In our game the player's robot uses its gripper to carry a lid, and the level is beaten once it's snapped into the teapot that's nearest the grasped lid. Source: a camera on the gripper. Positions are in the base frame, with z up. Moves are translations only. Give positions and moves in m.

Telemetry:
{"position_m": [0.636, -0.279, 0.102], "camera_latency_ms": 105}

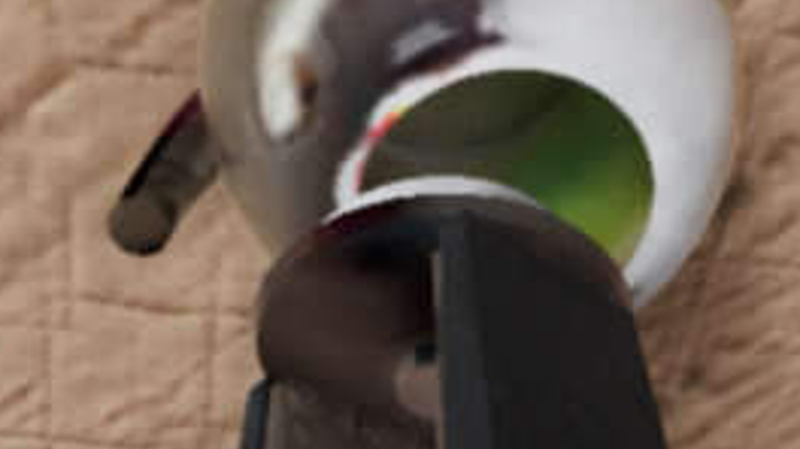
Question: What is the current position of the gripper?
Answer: [0.636, -0.279, 0.102]

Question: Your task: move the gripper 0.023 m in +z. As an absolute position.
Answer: [0.636, -0.279, 0.125]

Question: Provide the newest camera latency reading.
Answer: 105 ms

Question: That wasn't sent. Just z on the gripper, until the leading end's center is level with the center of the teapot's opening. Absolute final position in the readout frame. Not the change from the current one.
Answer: [0.636, -0.279, 0.093]
